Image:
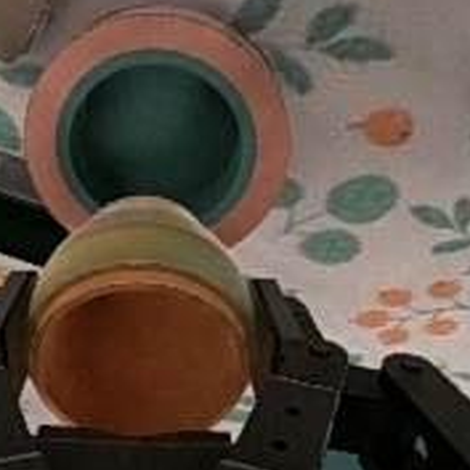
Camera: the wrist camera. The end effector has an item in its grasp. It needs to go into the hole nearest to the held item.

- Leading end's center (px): (144, 253)
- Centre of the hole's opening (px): (154, 149)
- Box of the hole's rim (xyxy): [69, 63, 242, 227]
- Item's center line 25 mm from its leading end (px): (142, 299)
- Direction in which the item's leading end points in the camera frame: [0.03, -0.54, 0.84]
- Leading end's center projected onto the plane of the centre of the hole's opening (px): (153, 216)
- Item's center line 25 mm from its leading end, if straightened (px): (134, 298)

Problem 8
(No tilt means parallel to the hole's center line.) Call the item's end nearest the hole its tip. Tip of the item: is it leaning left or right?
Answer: Left.

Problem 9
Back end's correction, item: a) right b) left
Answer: b

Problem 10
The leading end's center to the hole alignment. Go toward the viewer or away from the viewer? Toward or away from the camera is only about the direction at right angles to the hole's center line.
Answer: Toward

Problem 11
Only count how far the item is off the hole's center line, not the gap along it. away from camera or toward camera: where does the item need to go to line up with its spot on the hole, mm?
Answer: toward camera, 24.2 mm
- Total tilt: 5 degrees
